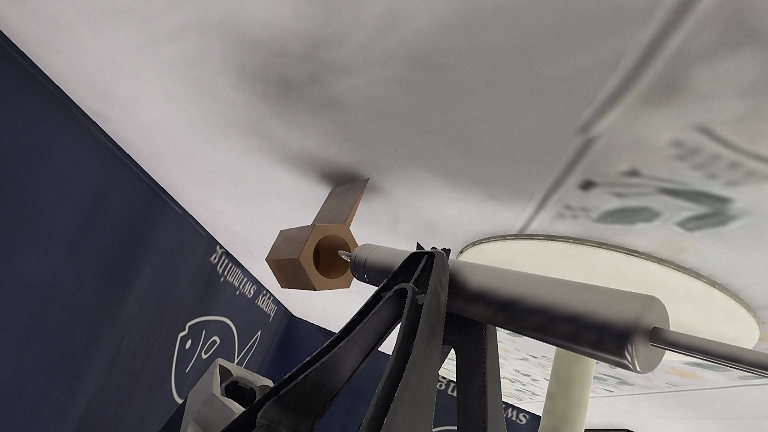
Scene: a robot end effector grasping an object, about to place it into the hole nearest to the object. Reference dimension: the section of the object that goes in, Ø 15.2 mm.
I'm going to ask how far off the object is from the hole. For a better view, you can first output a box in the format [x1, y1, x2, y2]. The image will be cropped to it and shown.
[290, 200, 410, 320]
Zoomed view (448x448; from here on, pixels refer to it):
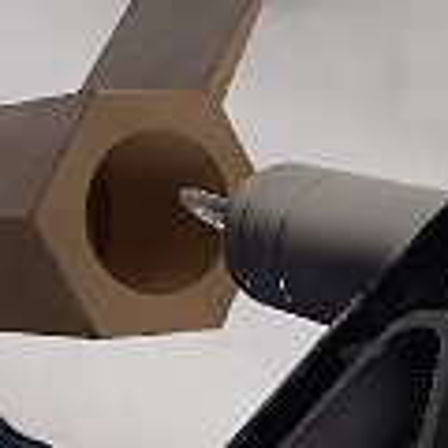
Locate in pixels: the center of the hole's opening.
[160, 211]
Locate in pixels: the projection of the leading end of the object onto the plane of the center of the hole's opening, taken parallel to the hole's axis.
[159, 215]
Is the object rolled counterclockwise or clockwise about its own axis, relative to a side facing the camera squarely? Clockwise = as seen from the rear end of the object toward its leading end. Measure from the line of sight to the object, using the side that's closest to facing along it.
Clockwise
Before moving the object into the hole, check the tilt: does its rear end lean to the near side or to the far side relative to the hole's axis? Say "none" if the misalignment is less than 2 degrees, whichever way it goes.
Near side
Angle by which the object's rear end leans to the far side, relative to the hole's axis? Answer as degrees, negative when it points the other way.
-3
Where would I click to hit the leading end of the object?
[204, 213]
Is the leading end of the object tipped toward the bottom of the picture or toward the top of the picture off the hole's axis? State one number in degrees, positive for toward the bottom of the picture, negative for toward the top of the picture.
-8
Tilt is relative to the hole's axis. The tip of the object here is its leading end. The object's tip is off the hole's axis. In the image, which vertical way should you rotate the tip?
Down
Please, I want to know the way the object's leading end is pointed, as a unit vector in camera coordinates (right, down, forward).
[-0.55, -0.04, 0.83]
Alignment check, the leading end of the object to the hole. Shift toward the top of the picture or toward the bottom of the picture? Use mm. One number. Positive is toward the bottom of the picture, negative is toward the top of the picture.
-0.5
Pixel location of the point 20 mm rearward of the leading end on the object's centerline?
[297, 236]
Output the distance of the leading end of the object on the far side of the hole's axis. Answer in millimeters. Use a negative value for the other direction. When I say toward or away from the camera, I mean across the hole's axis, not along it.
-0.1
